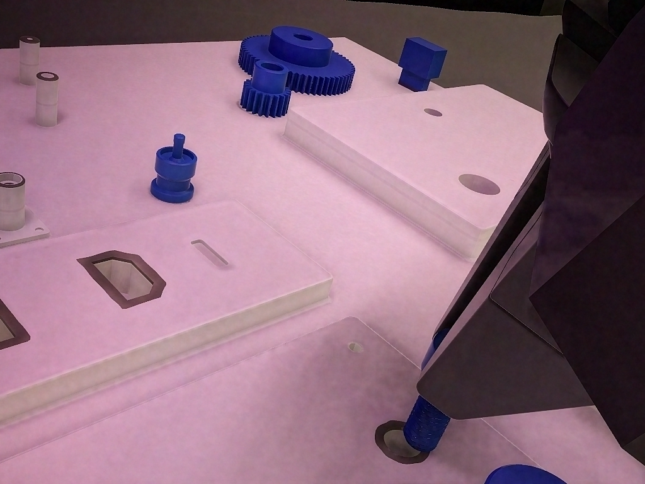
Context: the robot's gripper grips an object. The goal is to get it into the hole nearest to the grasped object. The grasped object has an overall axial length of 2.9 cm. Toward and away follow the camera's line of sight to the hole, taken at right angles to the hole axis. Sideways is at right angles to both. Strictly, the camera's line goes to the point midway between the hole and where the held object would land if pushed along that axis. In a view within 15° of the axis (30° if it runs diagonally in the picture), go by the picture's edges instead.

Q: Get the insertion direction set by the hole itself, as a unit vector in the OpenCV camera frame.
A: [-0.22, 0.83, 0.50]
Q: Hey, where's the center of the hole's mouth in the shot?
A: (402, 441)
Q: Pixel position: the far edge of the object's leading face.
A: (425, 424)
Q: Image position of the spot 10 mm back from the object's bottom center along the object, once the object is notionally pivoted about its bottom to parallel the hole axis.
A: (433, 405)
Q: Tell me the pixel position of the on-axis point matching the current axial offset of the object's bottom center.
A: (403, 439)
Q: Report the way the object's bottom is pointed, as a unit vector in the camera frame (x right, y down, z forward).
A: [-0.23, 0.77, 0.60]
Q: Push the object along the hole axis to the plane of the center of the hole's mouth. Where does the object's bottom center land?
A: (418, 439)
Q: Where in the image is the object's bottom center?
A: (419, 437)
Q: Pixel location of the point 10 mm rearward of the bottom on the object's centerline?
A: (433, 409)
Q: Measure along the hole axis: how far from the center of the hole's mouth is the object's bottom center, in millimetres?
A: 0.8 mm
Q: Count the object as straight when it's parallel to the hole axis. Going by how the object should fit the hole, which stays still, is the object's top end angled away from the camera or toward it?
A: The top end is angled 6 degrees toward the camera.
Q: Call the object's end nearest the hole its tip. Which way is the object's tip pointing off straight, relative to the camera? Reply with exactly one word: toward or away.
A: away
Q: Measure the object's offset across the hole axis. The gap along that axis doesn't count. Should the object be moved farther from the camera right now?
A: No
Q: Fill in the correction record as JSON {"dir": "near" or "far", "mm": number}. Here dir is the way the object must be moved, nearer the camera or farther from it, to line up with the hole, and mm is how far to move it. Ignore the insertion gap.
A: {"dir": "near", "mm": 2.8}
